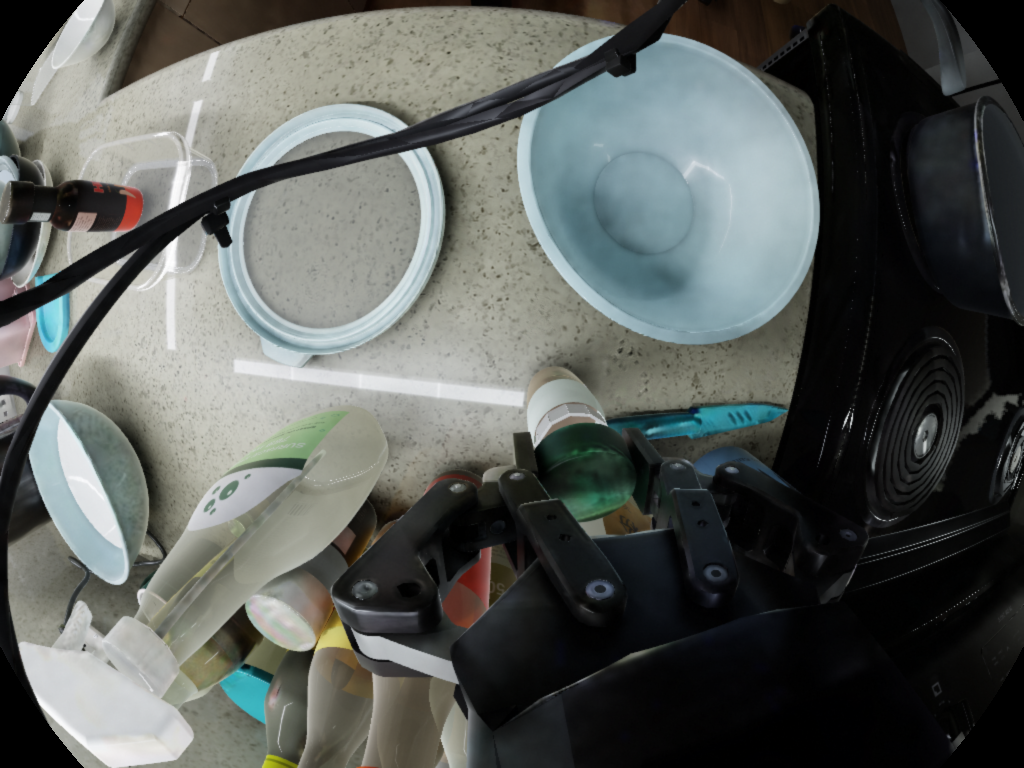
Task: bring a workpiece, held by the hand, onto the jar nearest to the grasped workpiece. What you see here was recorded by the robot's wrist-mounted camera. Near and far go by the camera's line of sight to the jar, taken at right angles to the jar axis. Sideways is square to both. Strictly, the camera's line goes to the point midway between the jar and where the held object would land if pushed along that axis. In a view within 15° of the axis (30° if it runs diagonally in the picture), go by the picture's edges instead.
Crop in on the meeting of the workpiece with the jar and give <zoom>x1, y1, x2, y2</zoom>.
<zoom>500, 350, 690, 540</zoom>
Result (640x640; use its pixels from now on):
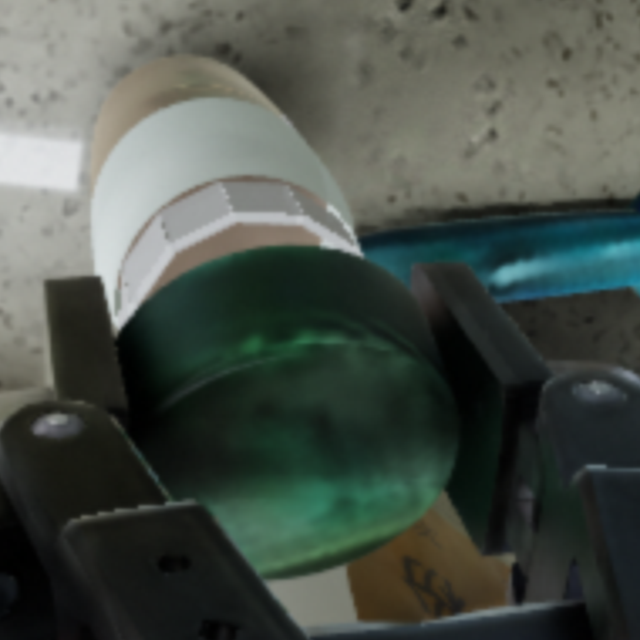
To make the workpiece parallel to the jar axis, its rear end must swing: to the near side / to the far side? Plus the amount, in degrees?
19° to the near side
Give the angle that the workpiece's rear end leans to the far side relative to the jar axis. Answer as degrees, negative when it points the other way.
19
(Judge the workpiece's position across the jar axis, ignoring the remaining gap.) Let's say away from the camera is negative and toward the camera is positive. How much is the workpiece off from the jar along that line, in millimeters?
+2 mm
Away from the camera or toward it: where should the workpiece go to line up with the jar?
Away from it
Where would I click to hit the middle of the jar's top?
[256, 338]
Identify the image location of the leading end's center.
[267, 374]
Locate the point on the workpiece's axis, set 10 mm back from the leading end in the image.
[280, 432]
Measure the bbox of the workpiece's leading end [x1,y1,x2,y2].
[102, 241, 428, 486]
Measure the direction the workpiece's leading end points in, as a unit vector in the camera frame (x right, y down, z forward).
[-0.03, -0.54, 0.84]
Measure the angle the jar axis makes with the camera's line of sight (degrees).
25
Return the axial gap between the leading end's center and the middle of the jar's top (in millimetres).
15
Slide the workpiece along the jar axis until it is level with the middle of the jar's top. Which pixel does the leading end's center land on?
[249, 326]
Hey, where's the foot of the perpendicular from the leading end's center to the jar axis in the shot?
[274, 386]
